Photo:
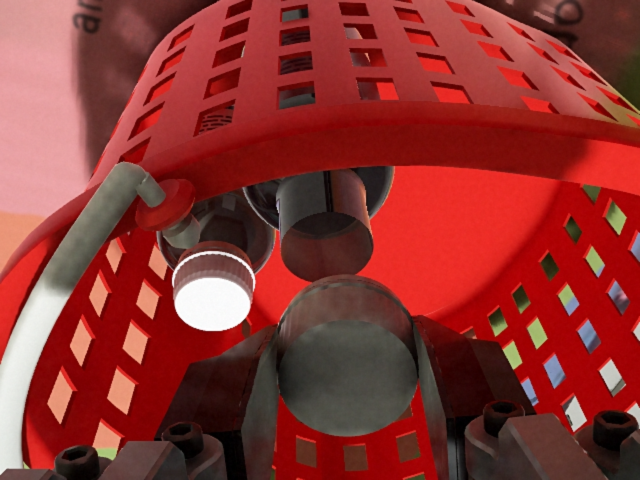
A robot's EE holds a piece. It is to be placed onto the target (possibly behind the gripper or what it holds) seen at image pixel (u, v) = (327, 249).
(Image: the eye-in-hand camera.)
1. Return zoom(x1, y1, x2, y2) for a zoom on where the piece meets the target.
zoom(190, 130, 510, 450)
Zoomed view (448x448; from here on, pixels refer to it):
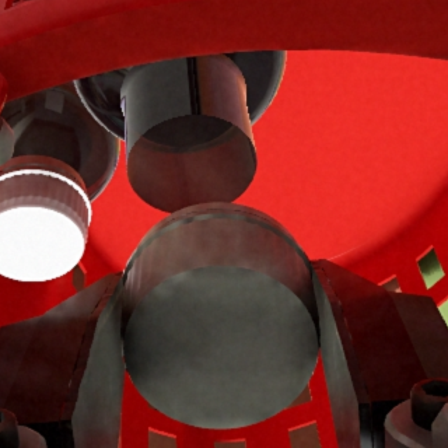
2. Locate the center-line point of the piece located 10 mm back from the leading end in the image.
[219, 316]
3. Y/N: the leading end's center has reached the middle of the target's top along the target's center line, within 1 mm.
no
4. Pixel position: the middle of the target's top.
[192, 166]
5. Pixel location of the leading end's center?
[218, 282]
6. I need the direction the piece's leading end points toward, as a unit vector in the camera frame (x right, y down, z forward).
[0.01, -0.40, 0.92]
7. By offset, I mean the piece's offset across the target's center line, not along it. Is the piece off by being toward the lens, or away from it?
Away from the lens, 8.4 mm.
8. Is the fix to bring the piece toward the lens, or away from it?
Toward the lens, 8.4 mm.
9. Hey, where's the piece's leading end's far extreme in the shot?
[226, 358]
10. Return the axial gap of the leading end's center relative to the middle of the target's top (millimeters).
18.7
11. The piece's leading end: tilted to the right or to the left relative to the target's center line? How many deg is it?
3° right
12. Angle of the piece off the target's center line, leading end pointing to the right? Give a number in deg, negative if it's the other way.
3
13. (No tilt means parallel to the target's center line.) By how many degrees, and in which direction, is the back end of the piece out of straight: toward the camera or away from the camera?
16°, toward the camera
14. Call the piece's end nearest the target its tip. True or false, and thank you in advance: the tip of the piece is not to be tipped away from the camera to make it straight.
True
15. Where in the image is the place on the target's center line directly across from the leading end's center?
[202, 245]
